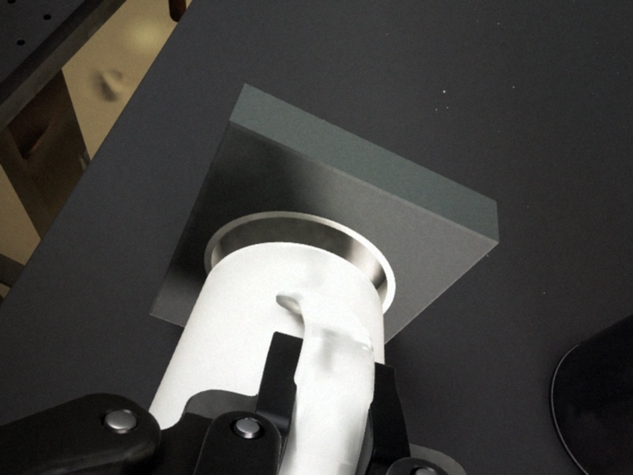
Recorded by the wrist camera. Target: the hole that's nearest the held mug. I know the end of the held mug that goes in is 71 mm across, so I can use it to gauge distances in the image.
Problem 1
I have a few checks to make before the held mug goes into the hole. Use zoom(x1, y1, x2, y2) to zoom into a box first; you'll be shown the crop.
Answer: zoom(110, 90, 440, 420)
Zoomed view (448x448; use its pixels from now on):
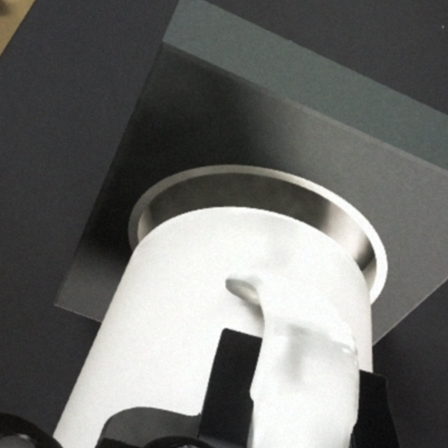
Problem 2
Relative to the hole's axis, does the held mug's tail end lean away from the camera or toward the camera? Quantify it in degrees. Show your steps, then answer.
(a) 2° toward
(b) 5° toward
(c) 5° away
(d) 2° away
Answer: Leading end at (249, 290)
10 mm back along its center line: (244, 317)
If it were straight, that would be at (242, 319)
The difference has a component of 1.5 px toward the camera
At about 1.97 px/mm, that's 1.5 / 1.97 = 0.8 mm
Its tail end leans asin(0.8 / 10) = 5° that way, so its leading end points away from the camera
=> b
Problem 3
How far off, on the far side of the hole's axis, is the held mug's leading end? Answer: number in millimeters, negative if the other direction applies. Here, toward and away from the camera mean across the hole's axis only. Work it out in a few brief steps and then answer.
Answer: Leading end at (249, 290), hole at (255, 258)
Gap along the axis ≈ 14.2 mm
Pushed straight in, it lands at (258, 251)
Its miss has a component of 6.9 px toward the camera
Scale that way ≈ 2.02 px/mm
Offset = 6.9 / 2.02 = 3.4 mm
=> -3.4
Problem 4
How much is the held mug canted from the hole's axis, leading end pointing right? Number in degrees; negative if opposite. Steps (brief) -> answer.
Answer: Leading end at (249, 290)
10 mm back along its center line: (244, 317)
If it were straight, that would be at (242, 319)
The difference has a component of 0.7 px right
At about 3.59 px/mm, that's 0.7 / 3.59 = 0.2 mm
Its tail end leans asin(0.2 / 10) = 1° that way, so its leading end points left
=> -1
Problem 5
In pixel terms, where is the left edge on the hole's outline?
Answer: (137, 231)
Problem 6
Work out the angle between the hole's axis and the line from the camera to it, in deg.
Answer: 53
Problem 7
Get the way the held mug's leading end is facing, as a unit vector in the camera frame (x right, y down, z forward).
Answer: [0.13, -0.68, 0.72]
